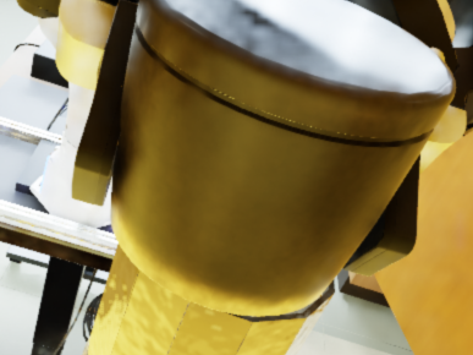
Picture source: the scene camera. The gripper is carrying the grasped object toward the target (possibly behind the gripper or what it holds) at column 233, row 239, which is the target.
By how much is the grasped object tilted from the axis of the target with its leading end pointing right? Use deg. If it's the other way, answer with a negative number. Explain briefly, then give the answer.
Leading end at (221, 235)
50 mm back along its center line: (304, 21)
If it were straight, that would be at (310, 24)
The difference has a component of 6.4 px left
At about 5.6 px/mm, that's 6.4 / 5.6 = 1.1 mm
Its rear end leans asin(1.1 / 50) = 1° that way, so its leading end points right
Answer: 1

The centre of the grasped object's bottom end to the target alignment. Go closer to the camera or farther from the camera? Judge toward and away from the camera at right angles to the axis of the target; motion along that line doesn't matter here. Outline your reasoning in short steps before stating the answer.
Leading end at (221, 235), target at (233, 239)
Gap along the axis ≈ 0.6 mm
Pushed straight on, it lands at (220, 237)
Its miss has a component of 3.7 px closer to the camera
Scale that way ≈ 2.55 px/mm
Offset = 3.7 / 2.55 = 1.5 mm
Answer: farther
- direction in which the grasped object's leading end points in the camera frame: [-0.27, 0.77, 0.58]
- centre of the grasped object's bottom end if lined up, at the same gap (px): (234, 237)
